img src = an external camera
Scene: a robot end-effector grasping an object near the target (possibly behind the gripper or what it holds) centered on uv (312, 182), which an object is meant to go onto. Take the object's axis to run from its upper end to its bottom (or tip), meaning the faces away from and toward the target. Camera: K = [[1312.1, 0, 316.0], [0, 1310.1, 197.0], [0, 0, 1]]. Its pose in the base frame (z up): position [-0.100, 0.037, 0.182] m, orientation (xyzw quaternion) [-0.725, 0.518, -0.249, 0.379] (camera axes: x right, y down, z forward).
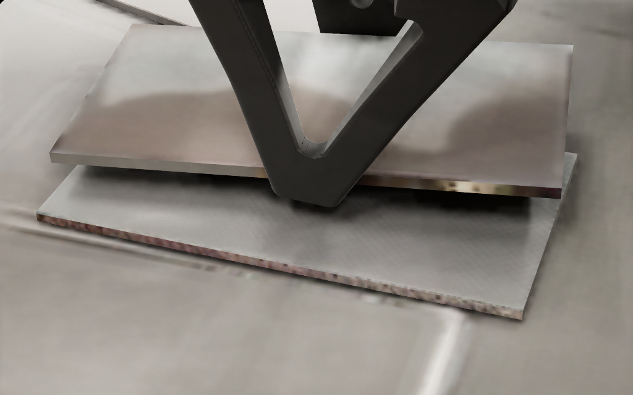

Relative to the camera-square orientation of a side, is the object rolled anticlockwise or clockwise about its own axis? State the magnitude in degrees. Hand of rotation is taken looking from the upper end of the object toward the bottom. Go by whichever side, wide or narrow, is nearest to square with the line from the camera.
12 degrees clockwise

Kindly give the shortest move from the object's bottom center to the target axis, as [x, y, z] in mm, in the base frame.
[-15.6, -2.3, 0.0]

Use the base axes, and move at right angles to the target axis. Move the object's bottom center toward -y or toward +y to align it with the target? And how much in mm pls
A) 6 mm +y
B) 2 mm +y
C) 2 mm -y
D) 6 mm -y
C

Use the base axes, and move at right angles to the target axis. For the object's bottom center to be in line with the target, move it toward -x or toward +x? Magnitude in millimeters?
16 mm -x

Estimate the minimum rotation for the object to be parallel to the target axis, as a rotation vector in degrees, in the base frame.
[1, 0, 0]

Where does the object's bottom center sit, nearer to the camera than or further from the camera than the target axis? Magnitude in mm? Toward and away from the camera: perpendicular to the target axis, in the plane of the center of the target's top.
15 mm further

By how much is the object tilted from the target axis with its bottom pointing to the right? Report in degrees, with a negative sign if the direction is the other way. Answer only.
1

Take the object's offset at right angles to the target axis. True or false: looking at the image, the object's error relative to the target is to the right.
True

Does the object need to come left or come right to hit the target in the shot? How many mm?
Left, 3 mm

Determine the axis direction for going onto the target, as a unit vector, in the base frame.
[0.00, 0.00, -1.00]

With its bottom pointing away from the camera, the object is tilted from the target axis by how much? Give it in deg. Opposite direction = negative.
0

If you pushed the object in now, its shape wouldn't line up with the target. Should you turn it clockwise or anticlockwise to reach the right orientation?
Turn it clockwise.
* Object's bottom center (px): [324, 106]
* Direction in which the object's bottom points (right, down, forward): [0.04, 0.81, 0.58]
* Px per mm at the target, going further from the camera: 2.5
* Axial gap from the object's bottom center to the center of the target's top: 11 mm
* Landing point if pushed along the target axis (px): [325, 145]
